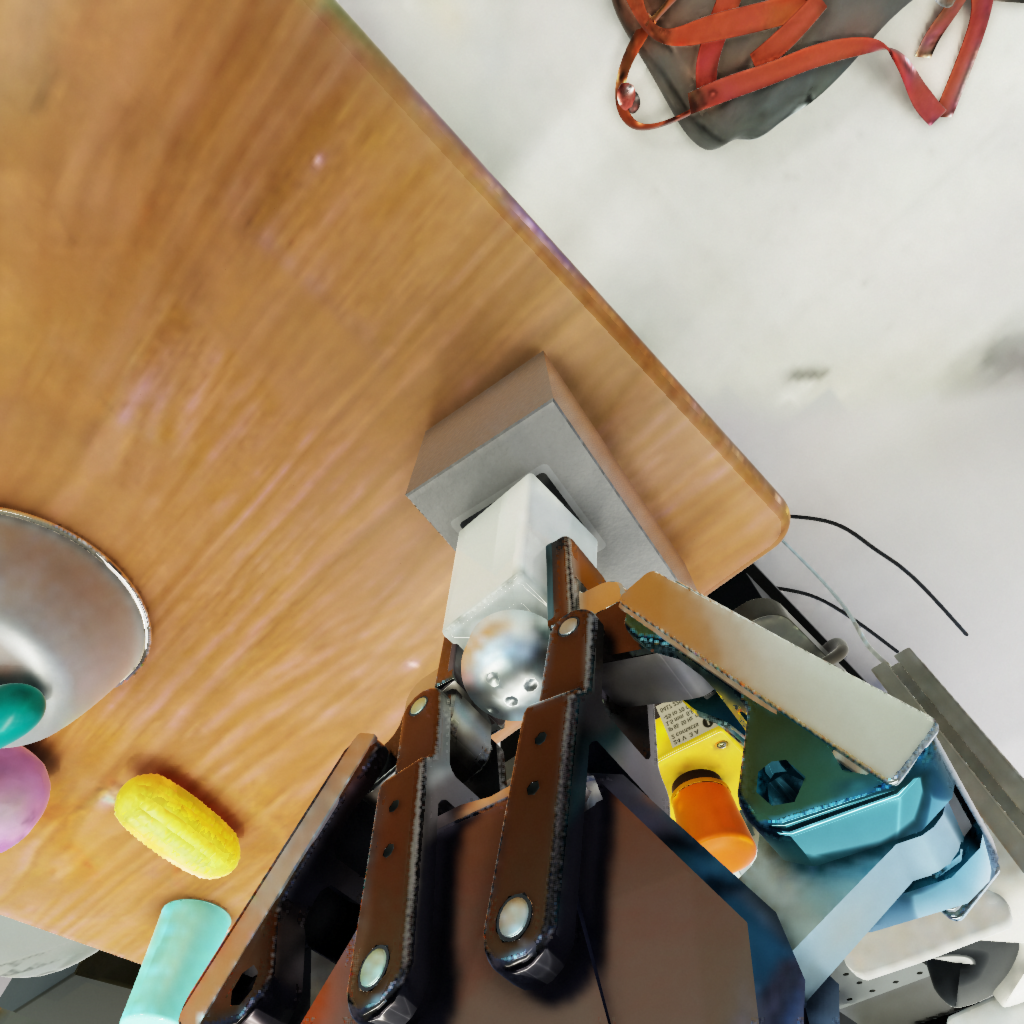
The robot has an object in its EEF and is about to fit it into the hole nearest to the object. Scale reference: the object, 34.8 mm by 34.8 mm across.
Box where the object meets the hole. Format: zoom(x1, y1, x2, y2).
zoom(400, 330, 780, 710)
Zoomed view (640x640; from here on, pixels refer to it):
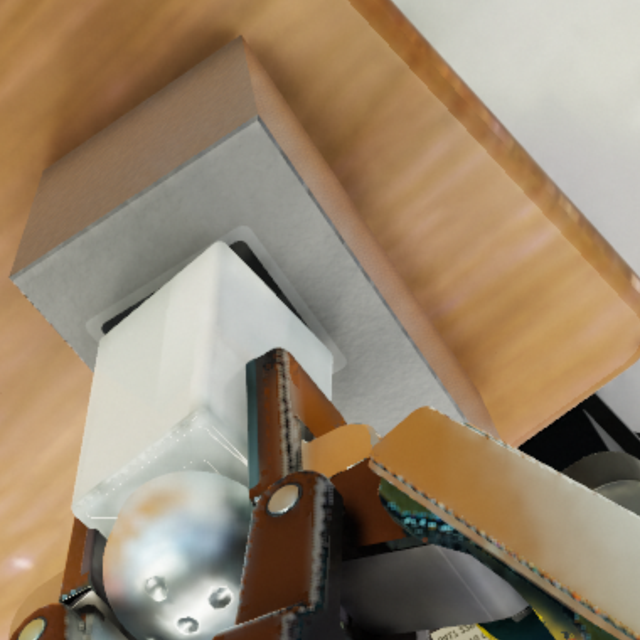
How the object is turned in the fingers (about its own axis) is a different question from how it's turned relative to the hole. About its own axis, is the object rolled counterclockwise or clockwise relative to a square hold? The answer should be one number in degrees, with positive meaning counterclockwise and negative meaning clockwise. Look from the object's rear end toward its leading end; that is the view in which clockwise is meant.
7
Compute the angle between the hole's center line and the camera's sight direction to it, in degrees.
32 degrees
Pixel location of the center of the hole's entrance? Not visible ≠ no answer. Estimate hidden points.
[217, 344]
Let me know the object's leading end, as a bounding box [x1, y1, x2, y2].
[96, 235, 335, 447]
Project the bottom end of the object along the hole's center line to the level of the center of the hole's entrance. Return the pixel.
[215, 342]
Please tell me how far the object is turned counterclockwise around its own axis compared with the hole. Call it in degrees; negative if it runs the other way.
9
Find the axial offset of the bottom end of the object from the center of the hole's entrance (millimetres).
2.0 mm
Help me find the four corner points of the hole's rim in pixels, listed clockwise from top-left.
[97, 326], [242, 237], [334, 362], [195, 439]
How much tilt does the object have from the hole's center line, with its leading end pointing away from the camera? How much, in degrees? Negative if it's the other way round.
5
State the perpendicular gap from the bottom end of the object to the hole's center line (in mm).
0.8 mm
